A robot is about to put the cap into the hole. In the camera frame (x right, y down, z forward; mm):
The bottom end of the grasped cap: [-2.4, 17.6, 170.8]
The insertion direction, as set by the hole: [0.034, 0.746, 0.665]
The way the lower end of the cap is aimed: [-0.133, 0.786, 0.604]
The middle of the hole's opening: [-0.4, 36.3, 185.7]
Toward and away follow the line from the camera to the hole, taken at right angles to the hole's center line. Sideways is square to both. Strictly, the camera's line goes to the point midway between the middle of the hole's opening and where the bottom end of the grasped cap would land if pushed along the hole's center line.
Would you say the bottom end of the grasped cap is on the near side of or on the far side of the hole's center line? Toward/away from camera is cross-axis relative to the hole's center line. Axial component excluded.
Far side
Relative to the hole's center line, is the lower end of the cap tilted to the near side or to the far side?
Near side
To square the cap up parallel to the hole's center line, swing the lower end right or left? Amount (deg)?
10 degrees right
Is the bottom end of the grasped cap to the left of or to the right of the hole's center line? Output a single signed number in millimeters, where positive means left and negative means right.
1.1
